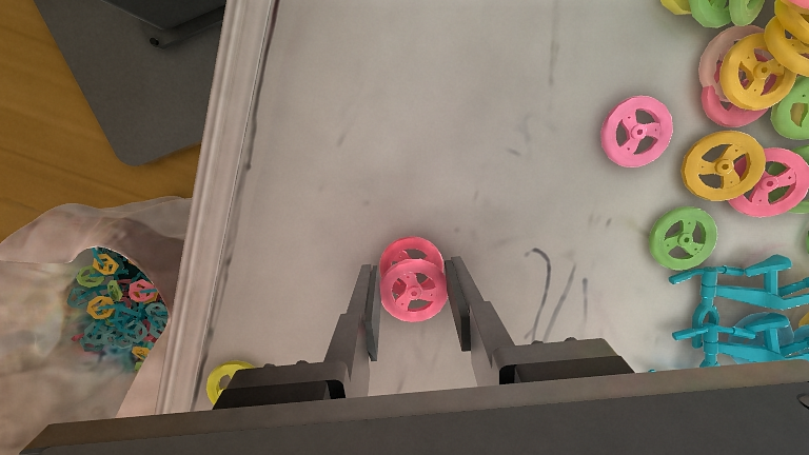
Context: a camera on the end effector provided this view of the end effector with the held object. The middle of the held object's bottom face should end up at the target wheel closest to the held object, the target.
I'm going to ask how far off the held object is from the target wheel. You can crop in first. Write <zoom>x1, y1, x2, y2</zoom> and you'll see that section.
<zoom>340, 170, 500, 330</zoom>
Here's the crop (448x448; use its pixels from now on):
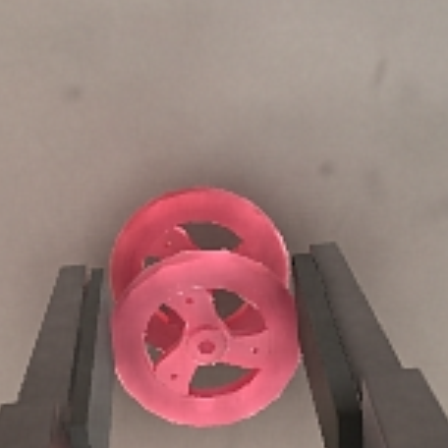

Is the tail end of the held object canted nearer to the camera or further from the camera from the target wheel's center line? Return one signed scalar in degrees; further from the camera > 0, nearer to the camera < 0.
8

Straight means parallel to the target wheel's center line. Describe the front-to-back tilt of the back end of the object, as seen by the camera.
Leaning away from the camera

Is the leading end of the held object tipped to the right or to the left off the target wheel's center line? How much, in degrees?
1° left

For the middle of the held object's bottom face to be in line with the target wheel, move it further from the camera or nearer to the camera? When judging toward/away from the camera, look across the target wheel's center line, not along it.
Nearer

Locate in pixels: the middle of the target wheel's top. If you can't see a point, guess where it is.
[199, 279]

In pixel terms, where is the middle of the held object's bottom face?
[205, 331]

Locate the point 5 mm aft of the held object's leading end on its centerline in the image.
[206, 347]

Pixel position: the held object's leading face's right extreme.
[299, 325]

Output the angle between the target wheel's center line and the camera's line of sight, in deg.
19

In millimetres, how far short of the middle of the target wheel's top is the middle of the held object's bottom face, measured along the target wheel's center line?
10.7 mm

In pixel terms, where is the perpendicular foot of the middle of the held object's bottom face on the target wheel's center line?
[200, 301]

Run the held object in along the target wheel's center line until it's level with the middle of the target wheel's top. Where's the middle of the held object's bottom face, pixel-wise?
[203, 308]
